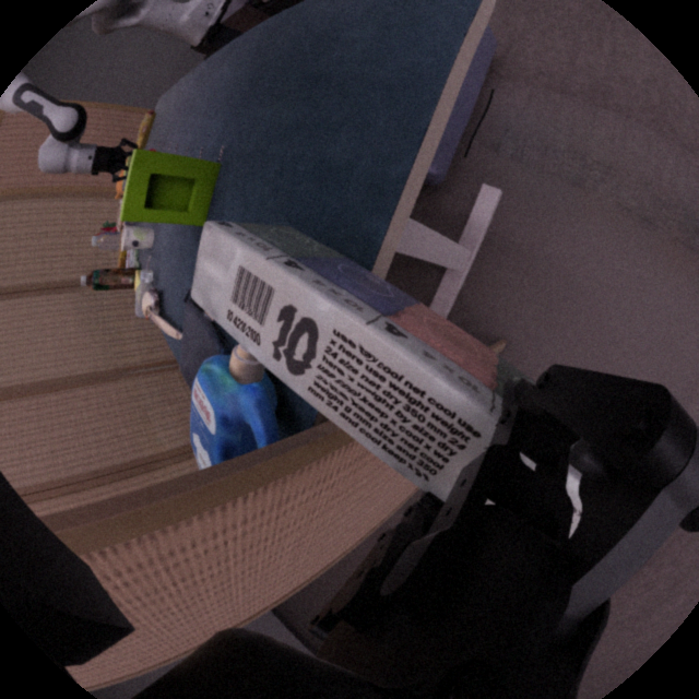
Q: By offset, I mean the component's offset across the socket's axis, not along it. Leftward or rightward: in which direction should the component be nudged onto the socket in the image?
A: Rightward
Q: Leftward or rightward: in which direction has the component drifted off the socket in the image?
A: Leftward
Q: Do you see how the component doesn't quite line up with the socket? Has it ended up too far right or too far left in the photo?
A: It's ended up too far left.
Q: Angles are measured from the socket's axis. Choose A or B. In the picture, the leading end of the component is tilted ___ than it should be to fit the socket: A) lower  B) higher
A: B
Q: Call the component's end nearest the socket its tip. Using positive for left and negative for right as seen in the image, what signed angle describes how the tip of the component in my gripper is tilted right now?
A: 8.9°
